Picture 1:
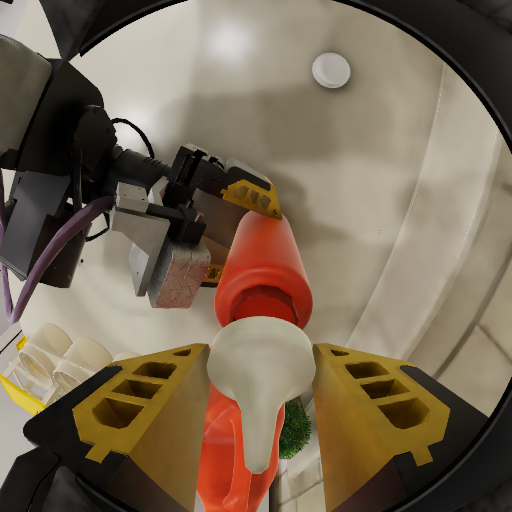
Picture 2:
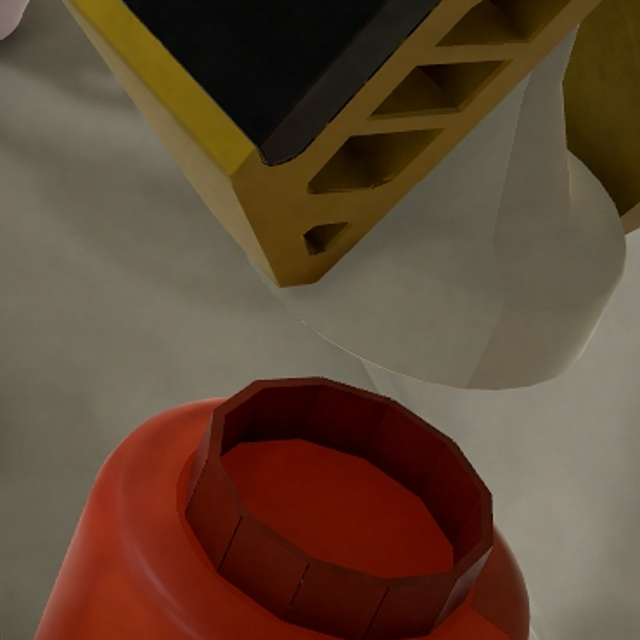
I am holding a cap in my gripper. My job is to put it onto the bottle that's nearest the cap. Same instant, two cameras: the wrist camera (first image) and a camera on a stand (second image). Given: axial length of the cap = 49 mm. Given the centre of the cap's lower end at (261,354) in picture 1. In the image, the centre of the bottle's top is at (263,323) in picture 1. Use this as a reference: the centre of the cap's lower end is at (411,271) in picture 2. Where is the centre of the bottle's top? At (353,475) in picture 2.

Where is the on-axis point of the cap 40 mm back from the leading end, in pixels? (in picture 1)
(257,444)
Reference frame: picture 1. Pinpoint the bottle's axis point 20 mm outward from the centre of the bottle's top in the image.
(263,351)
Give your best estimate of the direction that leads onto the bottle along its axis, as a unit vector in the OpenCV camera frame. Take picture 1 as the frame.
[0.03, -0.39, 0.92]
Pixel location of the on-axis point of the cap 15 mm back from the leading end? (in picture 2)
(461,157)
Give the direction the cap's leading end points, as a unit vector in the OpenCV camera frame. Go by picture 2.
[-0.31, 0.76, 0.57]
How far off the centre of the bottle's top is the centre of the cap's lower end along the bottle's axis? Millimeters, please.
26.0 mm
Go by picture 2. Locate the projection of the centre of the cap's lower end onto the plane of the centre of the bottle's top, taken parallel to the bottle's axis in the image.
(327,449)
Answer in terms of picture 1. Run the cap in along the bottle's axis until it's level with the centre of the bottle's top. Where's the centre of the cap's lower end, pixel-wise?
(262,316)
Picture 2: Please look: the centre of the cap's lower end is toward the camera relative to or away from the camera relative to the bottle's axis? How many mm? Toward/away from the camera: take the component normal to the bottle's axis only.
away, 2.2 mm
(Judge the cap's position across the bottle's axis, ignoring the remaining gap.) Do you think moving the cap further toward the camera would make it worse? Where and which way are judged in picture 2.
No
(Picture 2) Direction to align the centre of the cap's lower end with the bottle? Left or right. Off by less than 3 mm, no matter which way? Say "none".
right
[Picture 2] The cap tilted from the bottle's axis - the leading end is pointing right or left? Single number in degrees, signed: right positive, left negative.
+1
